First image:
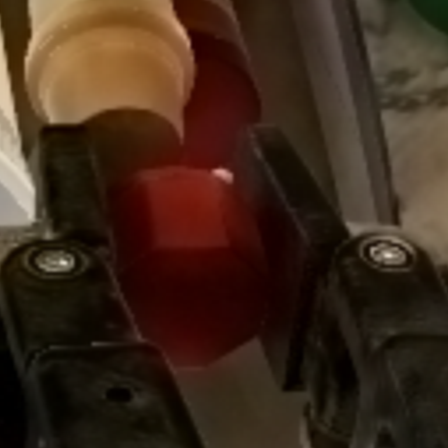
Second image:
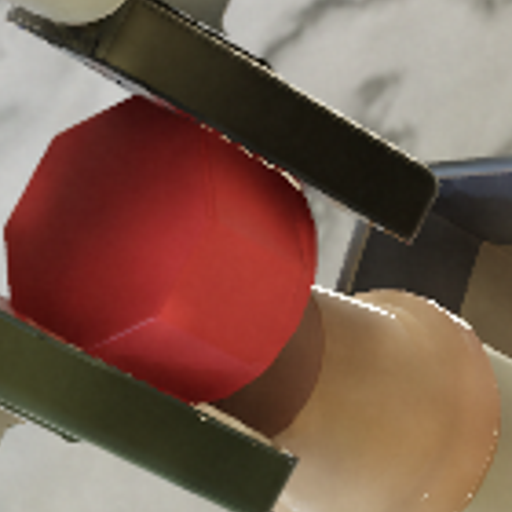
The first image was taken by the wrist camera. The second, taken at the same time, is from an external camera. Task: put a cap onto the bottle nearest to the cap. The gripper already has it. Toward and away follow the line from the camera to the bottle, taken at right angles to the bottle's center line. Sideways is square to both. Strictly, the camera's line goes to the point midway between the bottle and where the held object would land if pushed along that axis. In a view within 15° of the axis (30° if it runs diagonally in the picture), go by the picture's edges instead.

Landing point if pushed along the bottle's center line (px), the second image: x=295, y=324
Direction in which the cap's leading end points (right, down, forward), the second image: [0.58, 0.32, 0.75]
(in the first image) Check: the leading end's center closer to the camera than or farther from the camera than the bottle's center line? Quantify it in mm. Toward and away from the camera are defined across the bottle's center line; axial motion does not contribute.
4 mm farther
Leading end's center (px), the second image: x=212, y=281
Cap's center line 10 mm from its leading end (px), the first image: x=175, y=285
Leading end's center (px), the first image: x=166, y=233
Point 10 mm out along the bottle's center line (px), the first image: x=129, y=203
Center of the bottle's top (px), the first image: x=122, y=156
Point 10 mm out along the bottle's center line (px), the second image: x=181, y=328
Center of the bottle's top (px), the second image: x=248, y=361
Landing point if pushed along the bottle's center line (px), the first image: x=155, y=172
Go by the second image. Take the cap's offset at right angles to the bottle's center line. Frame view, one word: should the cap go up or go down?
down
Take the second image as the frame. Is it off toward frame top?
Yes
